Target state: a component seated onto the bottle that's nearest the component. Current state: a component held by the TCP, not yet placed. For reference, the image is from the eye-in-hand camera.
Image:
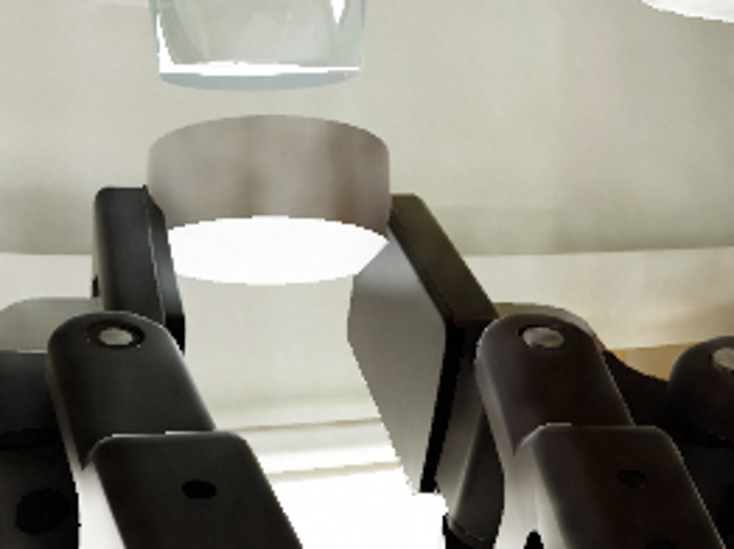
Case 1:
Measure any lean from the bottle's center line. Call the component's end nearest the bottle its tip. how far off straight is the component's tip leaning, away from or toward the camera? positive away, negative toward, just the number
+13°

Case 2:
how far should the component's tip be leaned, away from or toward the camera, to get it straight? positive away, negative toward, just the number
-13°

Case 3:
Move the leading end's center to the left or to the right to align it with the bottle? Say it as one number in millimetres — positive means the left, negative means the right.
+0.7

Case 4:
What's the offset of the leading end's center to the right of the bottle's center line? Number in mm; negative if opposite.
+0.7

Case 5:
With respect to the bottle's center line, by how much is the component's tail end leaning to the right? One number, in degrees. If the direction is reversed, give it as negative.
-1

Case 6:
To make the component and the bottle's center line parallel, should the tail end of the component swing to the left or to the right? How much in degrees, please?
1° right
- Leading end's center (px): (268, 158)
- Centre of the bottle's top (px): (260, 74)
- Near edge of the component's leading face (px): (268, 114)
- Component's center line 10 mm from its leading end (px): (267, 237)
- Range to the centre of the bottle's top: 16.9 cm
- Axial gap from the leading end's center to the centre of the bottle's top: 10.2 mm
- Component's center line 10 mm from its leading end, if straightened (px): (269, 240)
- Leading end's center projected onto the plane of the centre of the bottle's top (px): (266, 75)
